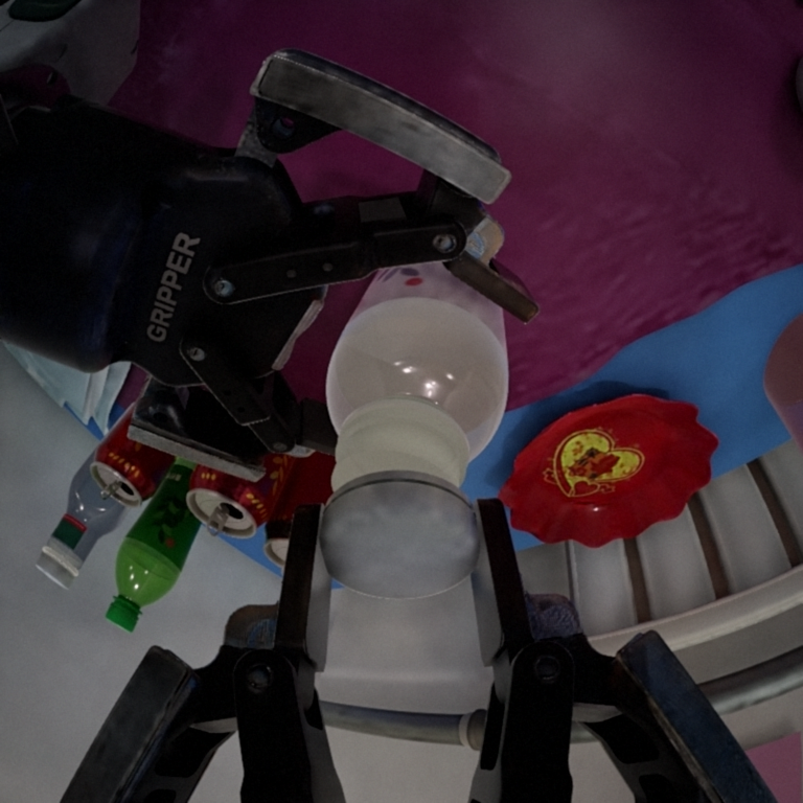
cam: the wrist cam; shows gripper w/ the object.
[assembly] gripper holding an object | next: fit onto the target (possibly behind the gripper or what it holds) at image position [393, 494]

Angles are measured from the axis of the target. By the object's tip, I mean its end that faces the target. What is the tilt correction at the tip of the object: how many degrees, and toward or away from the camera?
8° toward the camera
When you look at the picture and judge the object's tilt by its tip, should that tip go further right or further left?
The tip should go further right.
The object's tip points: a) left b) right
a
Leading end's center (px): [399, 525]
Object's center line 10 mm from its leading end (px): [398, 556]
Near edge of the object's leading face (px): [409, 469]
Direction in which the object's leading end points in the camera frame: [0.01, -0.54, 0.84]
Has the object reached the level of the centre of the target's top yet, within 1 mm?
No
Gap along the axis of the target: 9.8 mm
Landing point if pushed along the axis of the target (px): [404, 495]
